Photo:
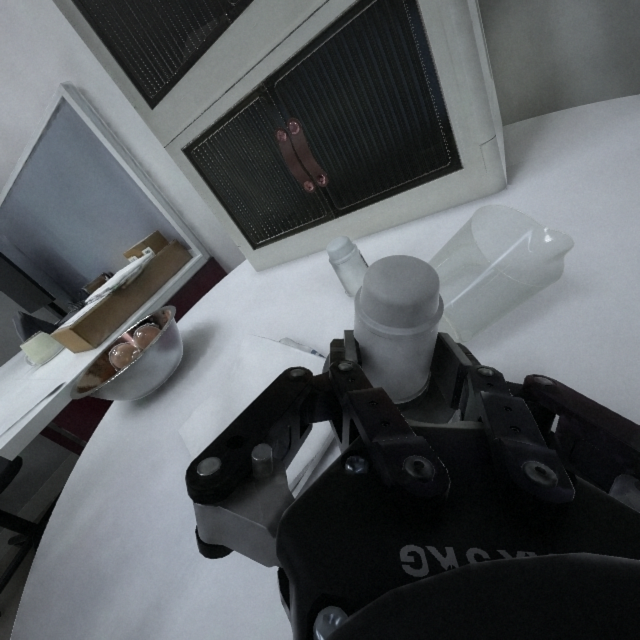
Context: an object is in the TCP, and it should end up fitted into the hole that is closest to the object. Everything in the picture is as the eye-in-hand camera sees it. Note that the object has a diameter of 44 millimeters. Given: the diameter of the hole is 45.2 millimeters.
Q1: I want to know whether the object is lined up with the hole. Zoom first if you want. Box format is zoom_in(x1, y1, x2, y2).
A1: zoom_in(290, 270, 490, 470)
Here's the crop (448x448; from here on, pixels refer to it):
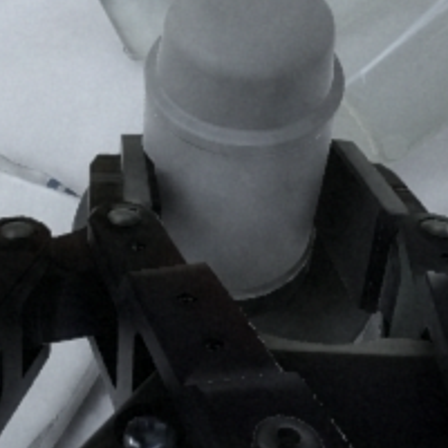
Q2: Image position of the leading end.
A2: [222, 221]
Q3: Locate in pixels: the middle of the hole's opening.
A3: [219, 236]
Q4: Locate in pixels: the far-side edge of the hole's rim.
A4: [222, 165]
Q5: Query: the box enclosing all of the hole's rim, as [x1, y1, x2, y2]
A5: [132, 165, 312, 320]
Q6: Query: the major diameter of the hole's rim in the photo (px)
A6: 181
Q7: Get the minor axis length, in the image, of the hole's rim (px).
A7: 154
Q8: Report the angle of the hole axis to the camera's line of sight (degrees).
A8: 30
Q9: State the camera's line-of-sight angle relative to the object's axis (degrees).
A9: 33
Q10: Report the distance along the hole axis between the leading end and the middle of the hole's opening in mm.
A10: 6.2 mm
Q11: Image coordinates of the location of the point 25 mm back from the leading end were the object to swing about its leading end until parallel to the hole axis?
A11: [224, 162]
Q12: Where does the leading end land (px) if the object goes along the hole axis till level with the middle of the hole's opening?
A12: [221, 233]
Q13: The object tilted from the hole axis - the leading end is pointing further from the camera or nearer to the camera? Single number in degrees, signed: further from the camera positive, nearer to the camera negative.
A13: -1
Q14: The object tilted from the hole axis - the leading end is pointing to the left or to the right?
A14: left
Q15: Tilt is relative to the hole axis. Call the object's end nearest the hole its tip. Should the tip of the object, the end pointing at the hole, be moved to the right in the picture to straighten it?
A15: Yes
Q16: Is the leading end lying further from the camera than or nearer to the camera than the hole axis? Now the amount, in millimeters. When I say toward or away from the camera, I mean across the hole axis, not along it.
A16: 1.0 mm further
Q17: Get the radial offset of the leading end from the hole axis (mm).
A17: 1.1
